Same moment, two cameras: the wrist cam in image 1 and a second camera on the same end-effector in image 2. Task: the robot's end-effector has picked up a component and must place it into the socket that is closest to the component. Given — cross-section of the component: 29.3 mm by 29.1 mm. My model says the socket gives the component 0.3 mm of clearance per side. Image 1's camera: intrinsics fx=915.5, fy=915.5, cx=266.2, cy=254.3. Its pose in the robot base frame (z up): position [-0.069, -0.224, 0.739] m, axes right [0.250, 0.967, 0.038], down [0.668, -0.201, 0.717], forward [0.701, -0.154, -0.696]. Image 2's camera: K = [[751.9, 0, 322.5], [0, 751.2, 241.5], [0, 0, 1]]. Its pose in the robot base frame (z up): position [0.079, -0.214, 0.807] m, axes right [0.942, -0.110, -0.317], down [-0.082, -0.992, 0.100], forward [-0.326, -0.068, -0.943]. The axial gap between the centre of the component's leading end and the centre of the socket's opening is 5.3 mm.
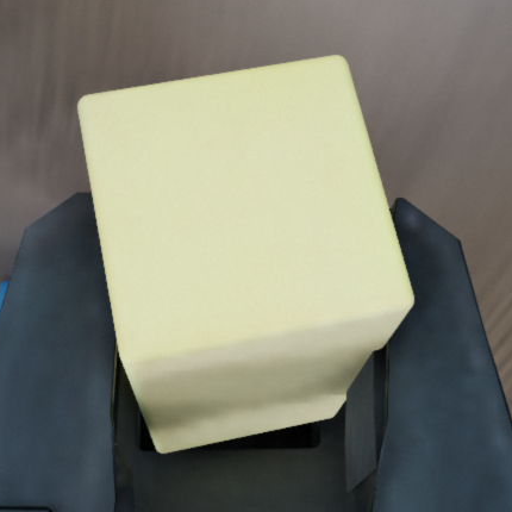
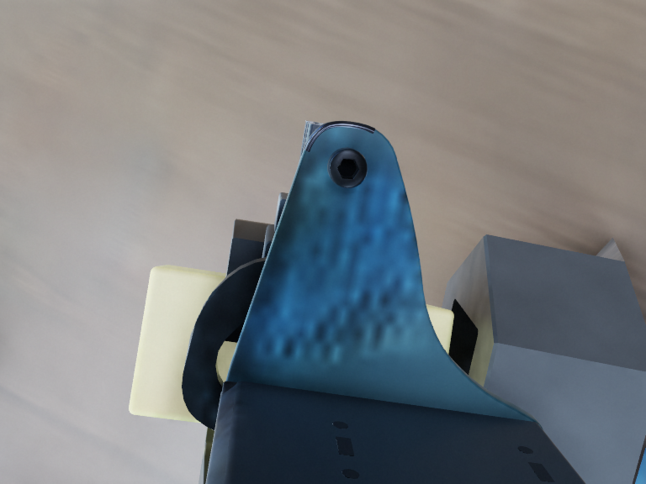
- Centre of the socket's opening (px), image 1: (227, 361)
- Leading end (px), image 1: (229, 348)
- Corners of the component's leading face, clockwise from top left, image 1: (126, 281), (296, 249), (337, 417), (157, 456)
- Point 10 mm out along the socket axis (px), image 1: (230, 340)
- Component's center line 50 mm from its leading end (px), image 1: (238, 237)
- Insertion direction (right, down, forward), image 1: [-0.08, 0.44, 0.89]
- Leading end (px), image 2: (427, 371)
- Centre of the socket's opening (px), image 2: (450, 376)
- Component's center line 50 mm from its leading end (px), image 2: (202, 340)
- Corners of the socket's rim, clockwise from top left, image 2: (454, 297), (478, 330), (446, 468), (427, 414)
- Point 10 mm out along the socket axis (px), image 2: (406, 368)
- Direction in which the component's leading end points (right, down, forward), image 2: [0.98, 0.15, 0.12]
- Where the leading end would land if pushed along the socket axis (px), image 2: (450, 375)
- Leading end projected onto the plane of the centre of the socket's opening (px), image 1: (228, 359)
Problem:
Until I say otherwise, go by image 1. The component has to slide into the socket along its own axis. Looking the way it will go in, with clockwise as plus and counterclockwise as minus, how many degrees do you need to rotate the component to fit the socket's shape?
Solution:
+10.7°
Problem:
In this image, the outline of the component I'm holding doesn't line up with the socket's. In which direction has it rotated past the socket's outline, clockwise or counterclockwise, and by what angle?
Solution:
Counterclockwise, 10.7°.
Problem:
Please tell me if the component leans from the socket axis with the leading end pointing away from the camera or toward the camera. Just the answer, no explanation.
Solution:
Away
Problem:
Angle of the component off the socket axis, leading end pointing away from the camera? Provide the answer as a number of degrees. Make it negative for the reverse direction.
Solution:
6.2
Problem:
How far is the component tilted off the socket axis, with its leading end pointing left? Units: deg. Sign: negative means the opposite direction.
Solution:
-0.5
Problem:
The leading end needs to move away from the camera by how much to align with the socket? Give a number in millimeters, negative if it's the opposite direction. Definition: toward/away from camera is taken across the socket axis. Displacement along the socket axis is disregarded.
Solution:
0
